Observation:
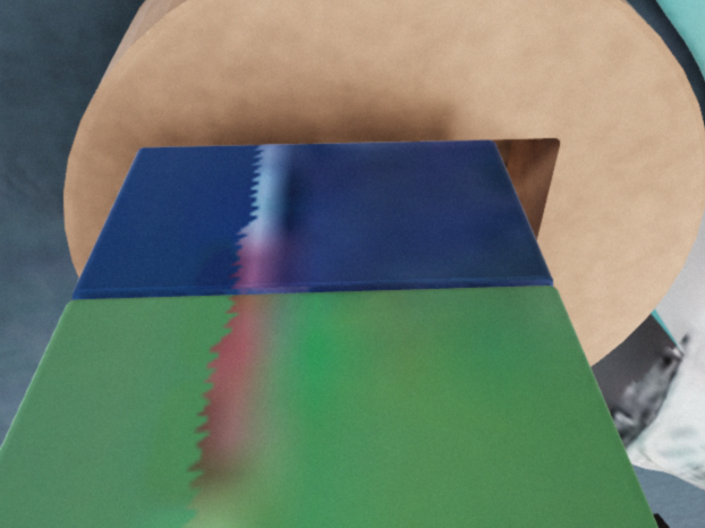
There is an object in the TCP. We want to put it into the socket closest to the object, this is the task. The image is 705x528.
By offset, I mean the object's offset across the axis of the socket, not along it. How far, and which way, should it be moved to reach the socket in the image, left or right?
13.9 mm right
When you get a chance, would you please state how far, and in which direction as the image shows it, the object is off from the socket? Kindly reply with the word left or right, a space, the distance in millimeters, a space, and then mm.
left 13.9 mm
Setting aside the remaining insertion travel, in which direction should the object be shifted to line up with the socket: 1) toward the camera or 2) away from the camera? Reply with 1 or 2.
2
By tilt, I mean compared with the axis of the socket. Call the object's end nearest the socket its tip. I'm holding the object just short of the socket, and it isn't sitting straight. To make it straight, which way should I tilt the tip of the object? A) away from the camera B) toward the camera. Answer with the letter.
B
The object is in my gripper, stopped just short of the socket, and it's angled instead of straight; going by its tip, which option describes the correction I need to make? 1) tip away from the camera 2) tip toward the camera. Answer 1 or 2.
2
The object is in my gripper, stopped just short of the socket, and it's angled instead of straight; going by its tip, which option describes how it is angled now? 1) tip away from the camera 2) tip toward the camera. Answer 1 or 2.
1
